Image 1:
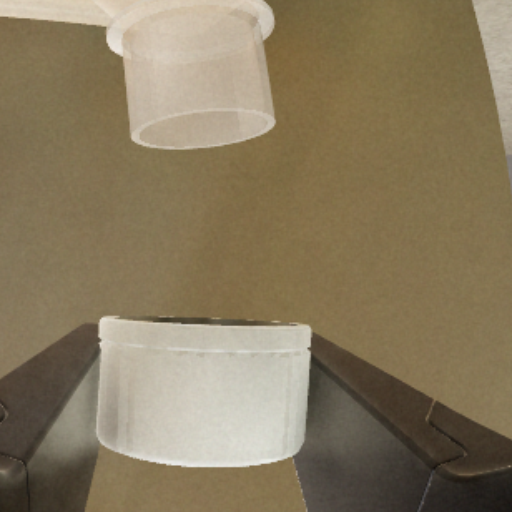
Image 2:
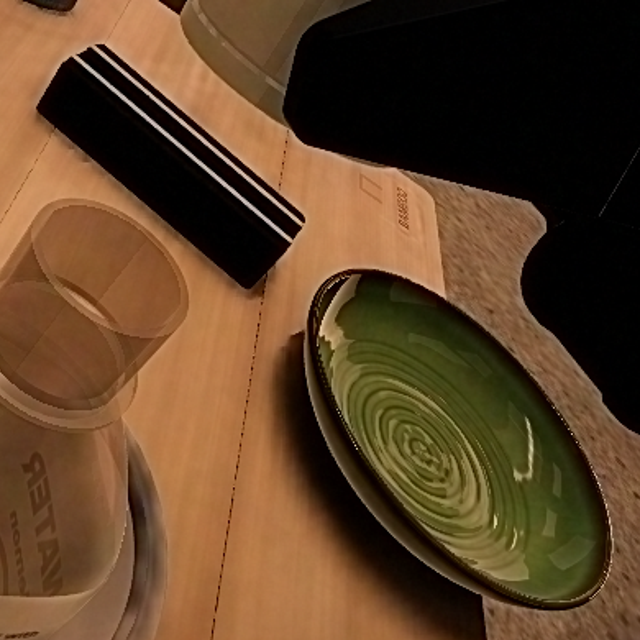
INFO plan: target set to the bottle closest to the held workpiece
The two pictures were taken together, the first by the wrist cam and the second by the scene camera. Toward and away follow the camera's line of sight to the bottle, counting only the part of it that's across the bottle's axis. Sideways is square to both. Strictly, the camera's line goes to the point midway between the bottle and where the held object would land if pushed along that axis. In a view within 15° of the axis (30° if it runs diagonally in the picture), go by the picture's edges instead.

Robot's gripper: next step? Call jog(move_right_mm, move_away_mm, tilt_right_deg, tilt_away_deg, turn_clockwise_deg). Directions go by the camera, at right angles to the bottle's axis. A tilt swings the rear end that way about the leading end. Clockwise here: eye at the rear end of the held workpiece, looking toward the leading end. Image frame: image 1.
jog(2.7, 8.0, 7, -1, 0)
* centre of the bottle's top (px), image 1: (203, 131)
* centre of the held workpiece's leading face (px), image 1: (205, 321)
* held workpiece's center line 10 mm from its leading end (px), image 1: (202, 385)
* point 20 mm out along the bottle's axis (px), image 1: (215, 247)
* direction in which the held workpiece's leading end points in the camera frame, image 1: [0.04, -1.00, 0.03]
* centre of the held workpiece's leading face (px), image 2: (294, 85)
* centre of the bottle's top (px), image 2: (113, 264)
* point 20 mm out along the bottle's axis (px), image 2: (195, 158)
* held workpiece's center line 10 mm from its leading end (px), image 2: (345, 10)
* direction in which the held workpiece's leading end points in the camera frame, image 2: [-0.45, 0.68, 0.58]
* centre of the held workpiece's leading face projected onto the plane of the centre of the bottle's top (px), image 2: (153, 258)
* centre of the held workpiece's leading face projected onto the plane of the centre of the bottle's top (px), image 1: (185, 119)

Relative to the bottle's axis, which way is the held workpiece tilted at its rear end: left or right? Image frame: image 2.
left
